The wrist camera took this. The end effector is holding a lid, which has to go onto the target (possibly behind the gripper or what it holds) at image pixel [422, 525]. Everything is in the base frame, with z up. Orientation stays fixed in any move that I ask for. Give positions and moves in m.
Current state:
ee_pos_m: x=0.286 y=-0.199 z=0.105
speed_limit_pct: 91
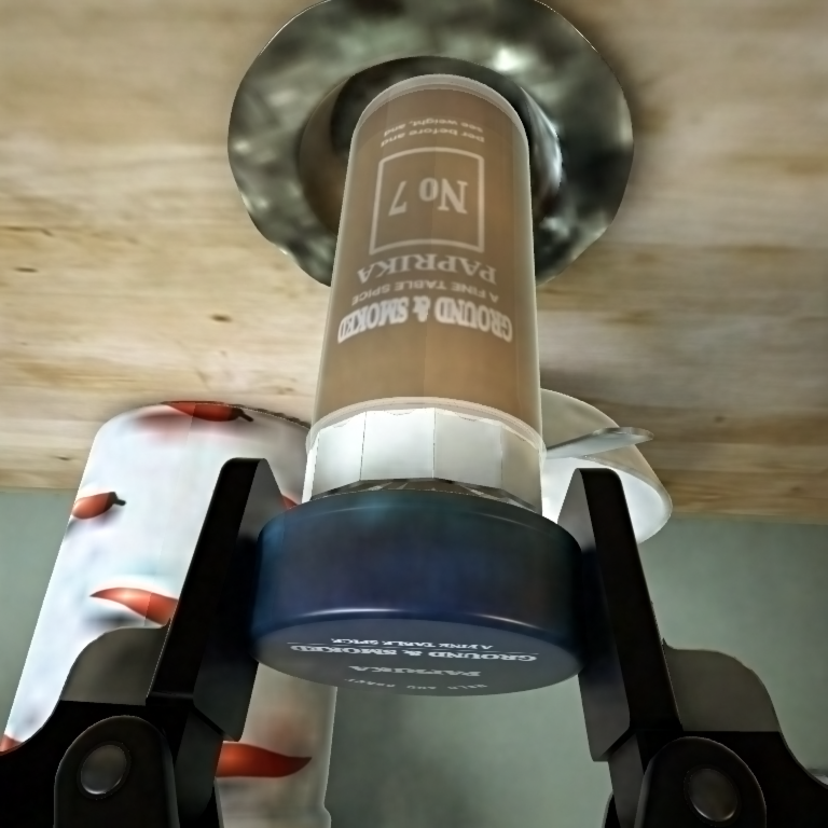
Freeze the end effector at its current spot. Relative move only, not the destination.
x=0.000 y=0.000 z=0.000
